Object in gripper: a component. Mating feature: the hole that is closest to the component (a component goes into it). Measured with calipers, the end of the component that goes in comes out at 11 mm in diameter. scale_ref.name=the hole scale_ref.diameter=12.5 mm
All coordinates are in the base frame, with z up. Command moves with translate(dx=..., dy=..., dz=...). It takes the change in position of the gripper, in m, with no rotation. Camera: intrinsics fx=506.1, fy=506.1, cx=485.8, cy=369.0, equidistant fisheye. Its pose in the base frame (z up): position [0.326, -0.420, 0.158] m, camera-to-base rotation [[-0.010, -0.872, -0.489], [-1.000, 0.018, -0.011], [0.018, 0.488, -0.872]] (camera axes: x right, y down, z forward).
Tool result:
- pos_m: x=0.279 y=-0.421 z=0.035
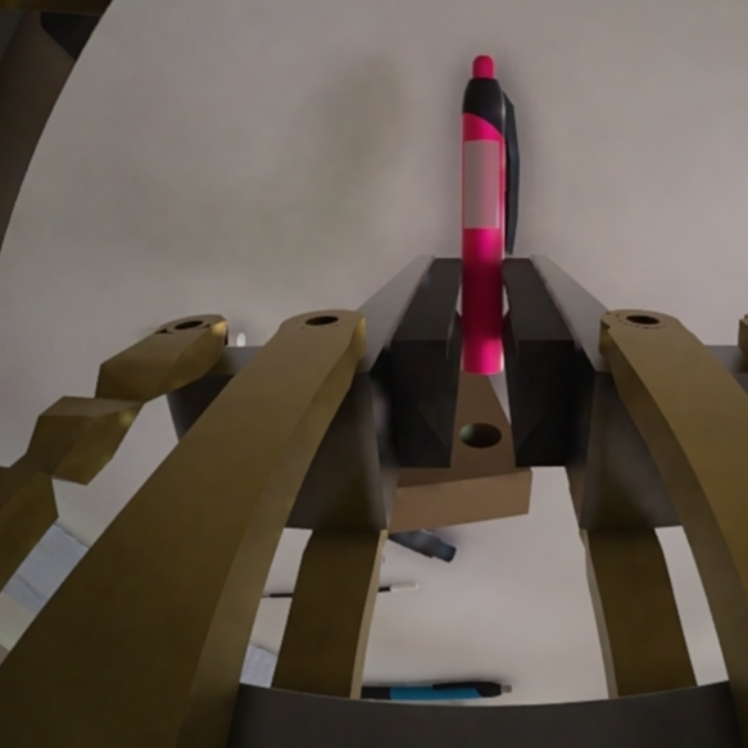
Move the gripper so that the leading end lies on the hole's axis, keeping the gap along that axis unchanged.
translate(dx=0.000, dy=0.000, dz=0.000)
